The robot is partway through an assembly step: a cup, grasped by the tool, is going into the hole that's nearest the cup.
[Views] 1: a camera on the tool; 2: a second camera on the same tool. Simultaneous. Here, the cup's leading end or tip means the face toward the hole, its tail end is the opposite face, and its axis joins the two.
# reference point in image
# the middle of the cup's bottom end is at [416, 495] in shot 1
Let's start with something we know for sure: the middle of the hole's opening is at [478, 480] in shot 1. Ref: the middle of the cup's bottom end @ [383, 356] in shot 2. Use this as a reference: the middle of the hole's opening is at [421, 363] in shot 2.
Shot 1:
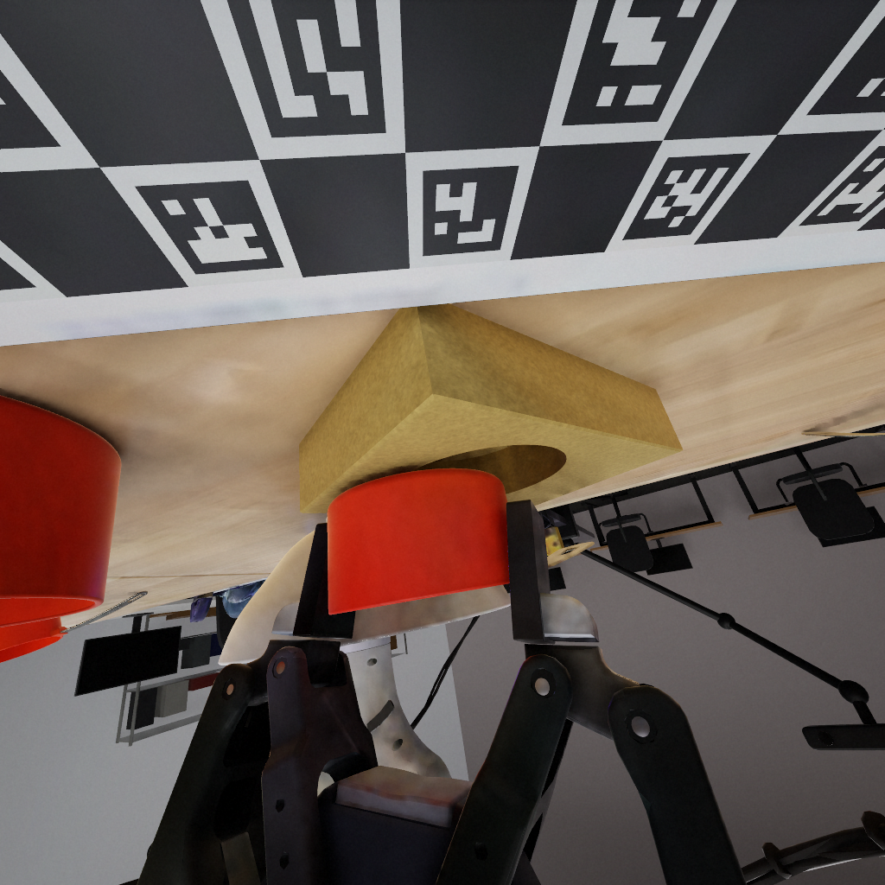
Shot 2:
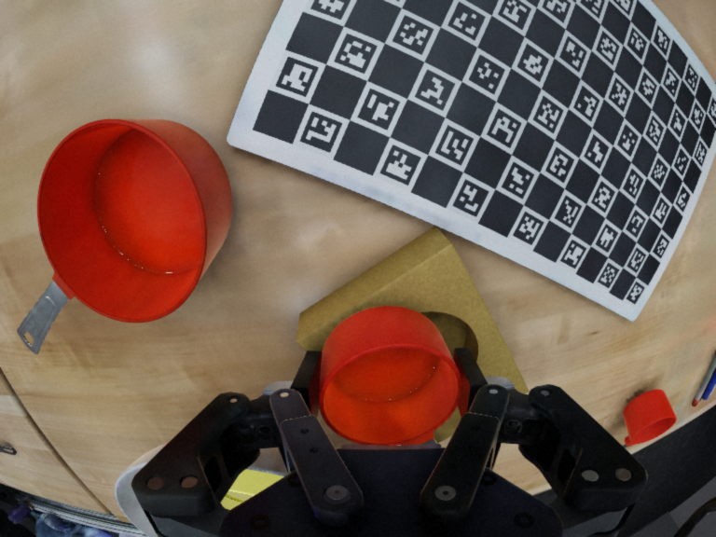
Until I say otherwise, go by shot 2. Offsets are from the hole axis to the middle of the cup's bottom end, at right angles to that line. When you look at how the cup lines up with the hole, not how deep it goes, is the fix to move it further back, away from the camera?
Yes

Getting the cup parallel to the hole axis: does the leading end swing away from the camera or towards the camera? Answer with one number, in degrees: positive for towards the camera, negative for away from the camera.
-0.2
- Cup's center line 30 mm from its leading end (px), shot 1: [429, 584]
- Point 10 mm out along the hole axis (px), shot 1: [484, 507]
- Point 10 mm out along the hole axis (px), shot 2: [426, 375]
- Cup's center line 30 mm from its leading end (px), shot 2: [391, 397]
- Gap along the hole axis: 2 mm
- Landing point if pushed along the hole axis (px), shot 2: [382, 353]
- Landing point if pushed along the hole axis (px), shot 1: [416, 490]

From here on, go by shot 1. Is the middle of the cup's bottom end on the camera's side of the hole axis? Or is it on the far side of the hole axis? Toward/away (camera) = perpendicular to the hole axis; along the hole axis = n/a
Camera's side
